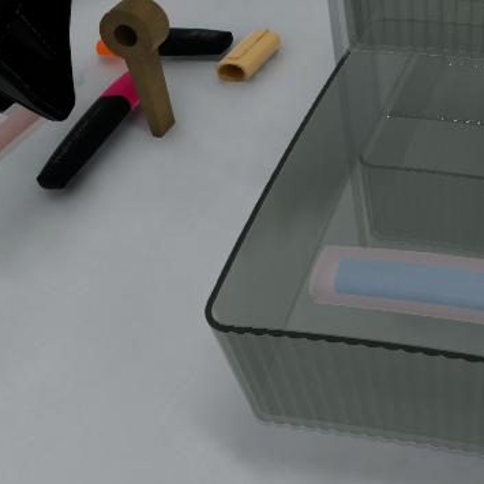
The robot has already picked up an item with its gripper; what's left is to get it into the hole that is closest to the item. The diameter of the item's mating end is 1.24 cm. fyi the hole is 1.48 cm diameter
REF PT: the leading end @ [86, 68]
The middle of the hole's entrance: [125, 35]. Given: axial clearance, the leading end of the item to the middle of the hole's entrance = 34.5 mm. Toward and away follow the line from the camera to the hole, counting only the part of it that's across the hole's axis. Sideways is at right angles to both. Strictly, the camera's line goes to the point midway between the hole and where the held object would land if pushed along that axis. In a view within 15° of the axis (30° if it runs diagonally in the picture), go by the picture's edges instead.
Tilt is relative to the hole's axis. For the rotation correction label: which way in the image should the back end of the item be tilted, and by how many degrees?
Right, 7°
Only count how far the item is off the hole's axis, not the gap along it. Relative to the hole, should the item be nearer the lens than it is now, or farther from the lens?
Farther
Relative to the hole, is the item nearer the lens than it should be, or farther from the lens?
Nearer
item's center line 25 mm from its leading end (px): [51, 94]
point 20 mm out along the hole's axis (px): [102, 56]
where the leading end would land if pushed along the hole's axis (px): [126, 31]
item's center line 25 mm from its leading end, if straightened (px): [55, 97]
